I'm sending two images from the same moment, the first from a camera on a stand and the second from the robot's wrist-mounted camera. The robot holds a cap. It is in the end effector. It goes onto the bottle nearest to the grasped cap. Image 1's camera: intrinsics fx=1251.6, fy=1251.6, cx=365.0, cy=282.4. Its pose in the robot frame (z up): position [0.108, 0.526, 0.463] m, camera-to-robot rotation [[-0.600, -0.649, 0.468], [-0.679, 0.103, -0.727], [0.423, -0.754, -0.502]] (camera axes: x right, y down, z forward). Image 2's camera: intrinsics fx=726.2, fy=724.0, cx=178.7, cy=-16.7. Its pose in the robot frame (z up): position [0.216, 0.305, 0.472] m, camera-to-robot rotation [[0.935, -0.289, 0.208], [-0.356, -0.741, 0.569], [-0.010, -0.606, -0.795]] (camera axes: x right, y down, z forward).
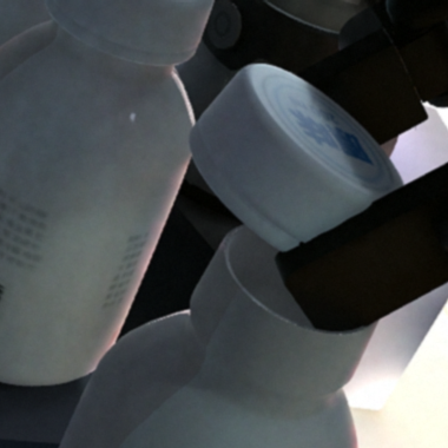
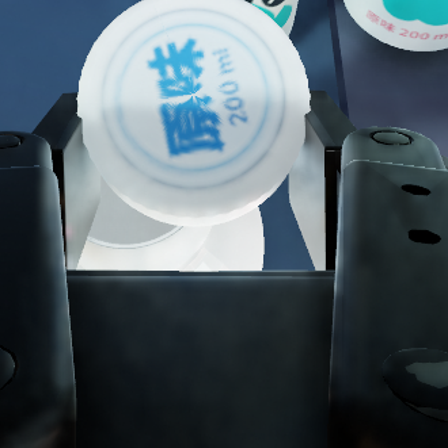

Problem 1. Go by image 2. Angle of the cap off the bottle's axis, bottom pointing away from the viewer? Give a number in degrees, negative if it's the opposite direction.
15

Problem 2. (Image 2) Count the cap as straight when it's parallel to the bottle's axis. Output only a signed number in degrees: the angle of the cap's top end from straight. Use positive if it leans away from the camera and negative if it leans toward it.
-15

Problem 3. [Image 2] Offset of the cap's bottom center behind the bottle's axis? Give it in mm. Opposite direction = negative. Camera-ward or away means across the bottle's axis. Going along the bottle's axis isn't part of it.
5

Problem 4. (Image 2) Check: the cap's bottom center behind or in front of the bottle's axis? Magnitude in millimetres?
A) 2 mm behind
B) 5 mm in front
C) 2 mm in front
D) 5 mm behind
D

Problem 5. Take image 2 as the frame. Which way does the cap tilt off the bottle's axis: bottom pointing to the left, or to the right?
Right
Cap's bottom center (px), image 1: (273, 196)
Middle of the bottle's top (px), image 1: (303, 276)
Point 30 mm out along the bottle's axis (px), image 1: (371, 148)
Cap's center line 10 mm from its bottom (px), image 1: (306, 158)
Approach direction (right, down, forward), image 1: [-0.42, 0.75, 0.50]
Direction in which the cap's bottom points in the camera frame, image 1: [-0.64, 0.68, 0.36]
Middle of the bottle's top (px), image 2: (128, 165)
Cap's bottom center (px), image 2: (193, 115)
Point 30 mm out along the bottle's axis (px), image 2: (116, 89)
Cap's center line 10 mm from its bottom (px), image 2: (193, 103)
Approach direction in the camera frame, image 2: [0.01, 0.61, 0.80]
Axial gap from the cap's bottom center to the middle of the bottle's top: 8 mm
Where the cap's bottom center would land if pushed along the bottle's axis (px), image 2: (193, 135)
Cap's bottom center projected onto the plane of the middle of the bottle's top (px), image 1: (256, 230)
